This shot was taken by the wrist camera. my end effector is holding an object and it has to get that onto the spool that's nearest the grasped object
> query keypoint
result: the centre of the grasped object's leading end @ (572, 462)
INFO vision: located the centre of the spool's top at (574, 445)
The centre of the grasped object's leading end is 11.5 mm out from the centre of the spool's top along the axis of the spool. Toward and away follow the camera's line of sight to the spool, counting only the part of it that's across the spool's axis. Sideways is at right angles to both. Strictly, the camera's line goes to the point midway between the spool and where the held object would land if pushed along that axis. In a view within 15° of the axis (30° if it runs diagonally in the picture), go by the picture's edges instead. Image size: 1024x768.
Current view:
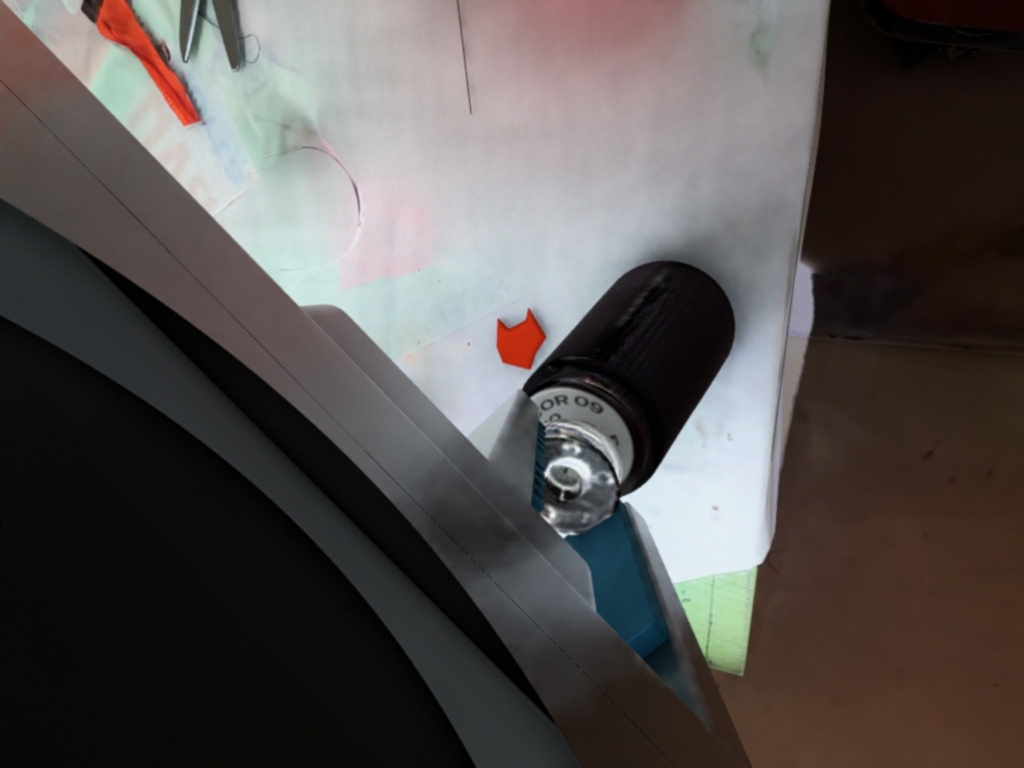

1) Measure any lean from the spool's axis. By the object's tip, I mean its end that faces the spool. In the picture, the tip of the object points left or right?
left

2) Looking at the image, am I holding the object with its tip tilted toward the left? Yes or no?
Yes

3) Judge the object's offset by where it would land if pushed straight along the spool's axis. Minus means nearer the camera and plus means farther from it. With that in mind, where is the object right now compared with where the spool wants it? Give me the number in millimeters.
-3.4 mm

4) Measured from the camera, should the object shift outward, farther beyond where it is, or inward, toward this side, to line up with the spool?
Outward

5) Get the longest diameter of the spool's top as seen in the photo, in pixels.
141 px

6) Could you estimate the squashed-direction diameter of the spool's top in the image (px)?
118 px

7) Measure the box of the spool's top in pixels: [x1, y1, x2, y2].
[511, 379, 643, 507]

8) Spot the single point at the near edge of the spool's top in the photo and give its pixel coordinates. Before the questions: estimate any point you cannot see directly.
(612, 395)

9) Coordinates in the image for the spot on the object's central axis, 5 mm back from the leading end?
(567, 475)

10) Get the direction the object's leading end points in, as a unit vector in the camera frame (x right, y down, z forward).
[0.28, -0.38, 0.88]

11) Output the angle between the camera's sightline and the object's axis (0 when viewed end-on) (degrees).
32°

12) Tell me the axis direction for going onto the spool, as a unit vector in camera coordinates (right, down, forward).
[0.41, -0.32, 0.85]

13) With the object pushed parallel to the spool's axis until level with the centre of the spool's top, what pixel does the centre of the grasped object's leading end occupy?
(588, 440)

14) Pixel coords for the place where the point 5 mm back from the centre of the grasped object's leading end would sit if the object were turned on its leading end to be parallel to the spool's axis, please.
(564, 473)
